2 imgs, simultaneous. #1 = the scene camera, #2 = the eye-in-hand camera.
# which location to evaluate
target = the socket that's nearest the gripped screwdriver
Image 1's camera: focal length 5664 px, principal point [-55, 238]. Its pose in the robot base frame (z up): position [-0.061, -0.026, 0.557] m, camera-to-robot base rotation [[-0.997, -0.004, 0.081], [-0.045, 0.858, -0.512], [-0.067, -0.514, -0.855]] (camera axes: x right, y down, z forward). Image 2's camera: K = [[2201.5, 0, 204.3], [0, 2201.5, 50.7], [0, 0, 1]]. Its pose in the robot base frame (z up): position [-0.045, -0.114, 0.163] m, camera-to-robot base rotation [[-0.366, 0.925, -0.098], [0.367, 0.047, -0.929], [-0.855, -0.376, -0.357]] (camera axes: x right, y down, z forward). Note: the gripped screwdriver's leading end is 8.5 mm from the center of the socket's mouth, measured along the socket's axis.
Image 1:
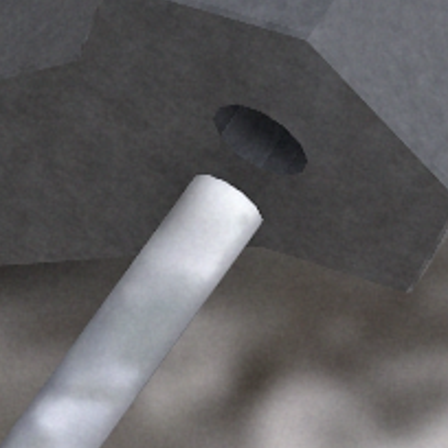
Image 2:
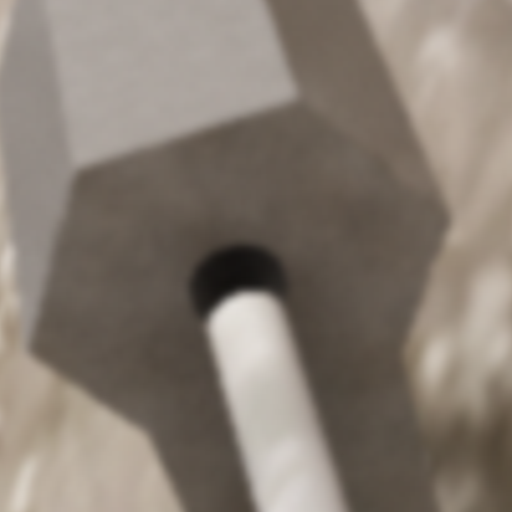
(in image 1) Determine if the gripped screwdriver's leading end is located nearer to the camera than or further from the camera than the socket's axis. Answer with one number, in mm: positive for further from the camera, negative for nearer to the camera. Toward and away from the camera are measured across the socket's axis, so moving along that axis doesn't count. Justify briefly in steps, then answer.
Image 1: leading end at [228, 200], socket at [260, 140]
Image 2: leading end at [247, 322], socket at [238, 287]
Let g be the gap along the axis, d the offset away from image 1's camera, and s the offset to the right in image 1
s ≈ 0.8 mm
In image 1 it looks 6.9 mm out along the axis: 0.89 g + 0.45 d = 6.9
In image 2 it looks -0.1 mm across the axis (right is positive): 0.48 d + 0.87 s = -0.1
Solving: g = 8.6 mm, d = -1.7 mm
=> -1.7

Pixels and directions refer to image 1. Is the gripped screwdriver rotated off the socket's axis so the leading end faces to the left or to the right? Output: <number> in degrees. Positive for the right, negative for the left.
2

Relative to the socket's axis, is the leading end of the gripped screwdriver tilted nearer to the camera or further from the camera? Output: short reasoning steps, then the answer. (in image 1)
If it were straight, the gripped screwdriver would be seen about 64° from end-on
It's seen about 70° from end-on
Its tail end leans 70 - 64 = 6° further from the camera, so its leading end points nearer to the camera
=> Nearer

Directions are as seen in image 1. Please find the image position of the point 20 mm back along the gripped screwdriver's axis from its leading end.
[117, 351]

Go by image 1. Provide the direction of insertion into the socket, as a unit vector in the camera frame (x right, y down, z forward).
[0.52, -0.75, 0.41]

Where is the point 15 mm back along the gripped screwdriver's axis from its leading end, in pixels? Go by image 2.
[277, 423]

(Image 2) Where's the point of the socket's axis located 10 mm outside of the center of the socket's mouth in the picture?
[253, 343]

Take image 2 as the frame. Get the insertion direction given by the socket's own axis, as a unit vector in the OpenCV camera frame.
[-0.14, -0.49, 0.86]

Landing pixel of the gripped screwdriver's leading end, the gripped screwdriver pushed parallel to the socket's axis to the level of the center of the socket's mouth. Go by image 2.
[234, 275]

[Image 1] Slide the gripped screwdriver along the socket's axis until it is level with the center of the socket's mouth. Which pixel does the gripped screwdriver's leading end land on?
[270, 138]

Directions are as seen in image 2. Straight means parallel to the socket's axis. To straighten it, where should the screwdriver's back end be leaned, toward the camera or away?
It should be leaned toward the camera.
